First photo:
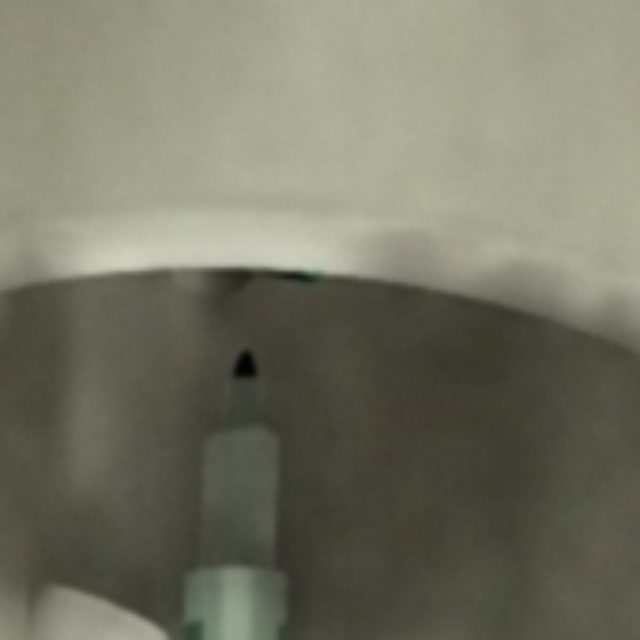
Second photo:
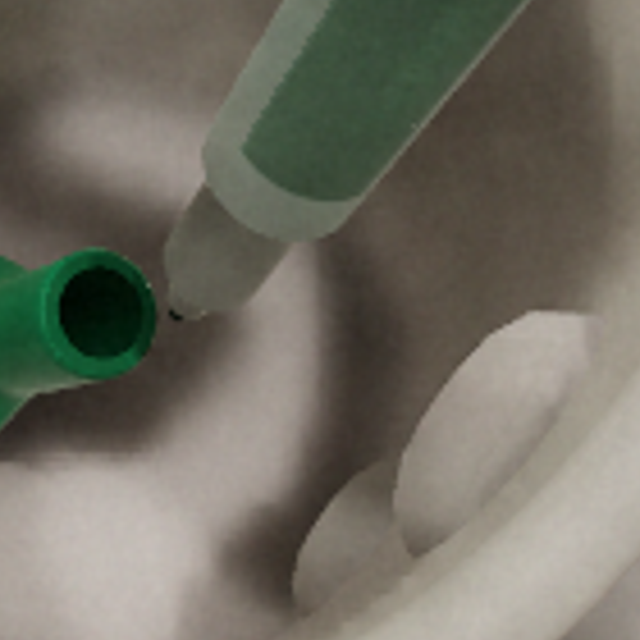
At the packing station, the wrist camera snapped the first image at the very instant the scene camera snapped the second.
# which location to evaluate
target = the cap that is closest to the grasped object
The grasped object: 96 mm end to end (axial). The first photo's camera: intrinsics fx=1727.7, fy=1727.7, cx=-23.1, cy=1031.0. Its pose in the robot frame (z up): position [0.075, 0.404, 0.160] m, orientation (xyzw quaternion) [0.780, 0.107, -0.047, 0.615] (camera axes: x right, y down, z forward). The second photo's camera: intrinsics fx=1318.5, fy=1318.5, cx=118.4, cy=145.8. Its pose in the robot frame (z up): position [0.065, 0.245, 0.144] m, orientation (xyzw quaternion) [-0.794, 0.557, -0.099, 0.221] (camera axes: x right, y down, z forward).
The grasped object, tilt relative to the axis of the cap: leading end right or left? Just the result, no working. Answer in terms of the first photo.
Left

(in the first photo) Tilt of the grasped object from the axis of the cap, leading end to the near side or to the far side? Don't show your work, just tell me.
Far side

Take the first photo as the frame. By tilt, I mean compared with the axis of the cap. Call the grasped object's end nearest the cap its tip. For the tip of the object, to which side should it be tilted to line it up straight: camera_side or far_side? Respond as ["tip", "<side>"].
["tip", "camera_side"]

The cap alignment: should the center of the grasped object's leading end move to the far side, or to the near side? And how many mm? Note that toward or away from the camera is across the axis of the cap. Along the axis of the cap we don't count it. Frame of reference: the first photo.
Near side, 2.9 mm

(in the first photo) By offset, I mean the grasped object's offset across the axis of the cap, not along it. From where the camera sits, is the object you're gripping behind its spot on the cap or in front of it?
Behind
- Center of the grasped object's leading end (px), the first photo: (246, 350)
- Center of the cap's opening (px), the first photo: (269, 268)
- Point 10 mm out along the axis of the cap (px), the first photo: (239, 380)
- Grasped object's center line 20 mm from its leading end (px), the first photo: (237, 561)
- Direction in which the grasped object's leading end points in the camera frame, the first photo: [0.03, -1.00, -0.07]
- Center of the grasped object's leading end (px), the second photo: (175, 316)
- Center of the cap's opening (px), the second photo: (101, 312)
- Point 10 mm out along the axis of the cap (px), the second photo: (159, 294)
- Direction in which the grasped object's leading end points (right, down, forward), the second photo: [-0.26, 0.52, 0.82]
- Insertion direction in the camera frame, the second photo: [-0.42, 0.24, 0.87]
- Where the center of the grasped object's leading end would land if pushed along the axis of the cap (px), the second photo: (133, 327)
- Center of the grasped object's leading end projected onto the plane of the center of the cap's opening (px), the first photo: (267, 272)

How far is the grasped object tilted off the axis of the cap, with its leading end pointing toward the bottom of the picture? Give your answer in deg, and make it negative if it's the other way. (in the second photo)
18.5

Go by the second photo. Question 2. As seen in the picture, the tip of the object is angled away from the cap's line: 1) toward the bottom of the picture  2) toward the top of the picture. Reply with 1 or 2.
1
